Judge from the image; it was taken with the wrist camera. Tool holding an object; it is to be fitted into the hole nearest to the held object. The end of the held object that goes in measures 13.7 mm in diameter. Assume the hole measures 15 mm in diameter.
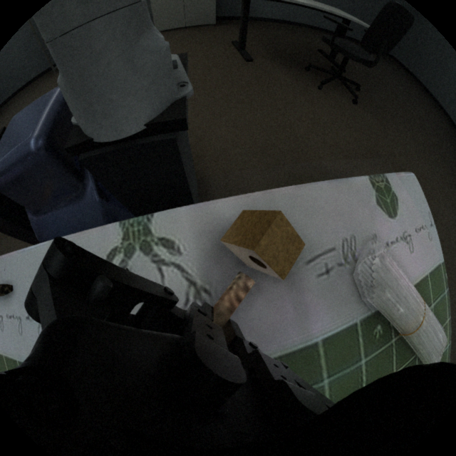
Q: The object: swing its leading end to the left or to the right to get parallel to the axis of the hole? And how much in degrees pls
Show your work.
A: Leading end at (247, 276)
30 mm back along its center line: (221, 311)
If it were straight, that would be at (221, 311)
The difference has a component of 0.1 px to the right
At about 1.47 px/mm, that's 0.1 / 1.47 = 0.1 mm
Its rear end leans asin(0.1 / 30) = 0° that way
Final answer: 0 degrees
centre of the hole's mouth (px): (257, 262)
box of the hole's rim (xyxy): [248, 255, 266, 268]
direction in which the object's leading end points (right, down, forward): [0.59, -0.77, 0.27]
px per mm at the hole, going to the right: 1.4
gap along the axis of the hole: 12.0 mm
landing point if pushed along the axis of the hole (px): (257, 262)
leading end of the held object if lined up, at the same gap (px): (247, 276)
